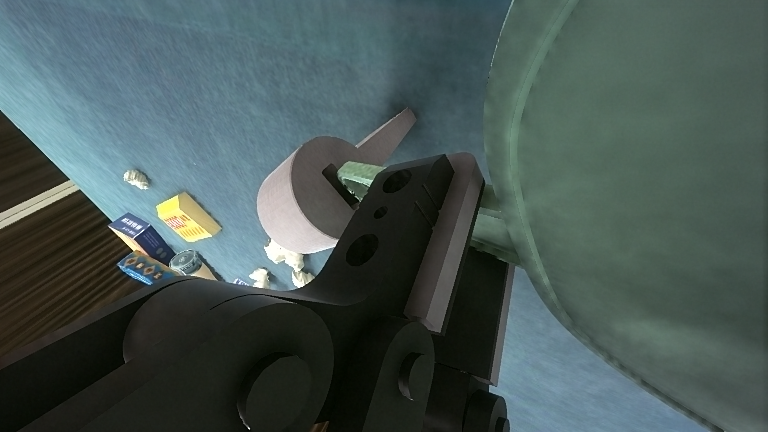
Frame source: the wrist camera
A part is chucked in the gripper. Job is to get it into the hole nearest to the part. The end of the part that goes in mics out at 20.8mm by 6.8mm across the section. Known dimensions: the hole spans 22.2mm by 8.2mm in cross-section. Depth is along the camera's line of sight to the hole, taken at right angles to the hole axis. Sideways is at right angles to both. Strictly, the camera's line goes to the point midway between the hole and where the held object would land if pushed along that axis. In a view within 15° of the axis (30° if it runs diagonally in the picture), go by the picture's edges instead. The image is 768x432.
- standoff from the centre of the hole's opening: 4 mm

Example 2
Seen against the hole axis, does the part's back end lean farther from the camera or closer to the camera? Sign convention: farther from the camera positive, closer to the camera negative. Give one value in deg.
-19

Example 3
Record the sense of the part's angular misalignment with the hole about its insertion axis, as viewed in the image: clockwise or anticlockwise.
anticlockwise
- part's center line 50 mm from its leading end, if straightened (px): (441, 127)
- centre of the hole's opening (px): (343, 187)

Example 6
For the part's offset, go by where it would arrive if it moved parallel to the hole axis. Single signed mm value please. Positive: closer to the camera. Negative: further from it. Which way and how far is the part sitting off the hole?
-1

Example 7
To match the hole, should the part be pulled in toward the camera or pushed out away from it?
Pulled in
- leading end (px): (347, 180)

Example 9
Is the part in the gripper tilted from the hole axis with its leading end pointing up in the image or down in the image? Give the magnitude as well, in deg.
up, 21°

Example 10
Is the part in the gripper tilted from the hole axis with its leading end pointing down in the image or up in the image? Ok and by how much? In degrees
up, 21°
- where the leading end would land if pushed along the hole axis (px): (343, 183)
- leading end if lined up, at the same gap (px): (347, 184)
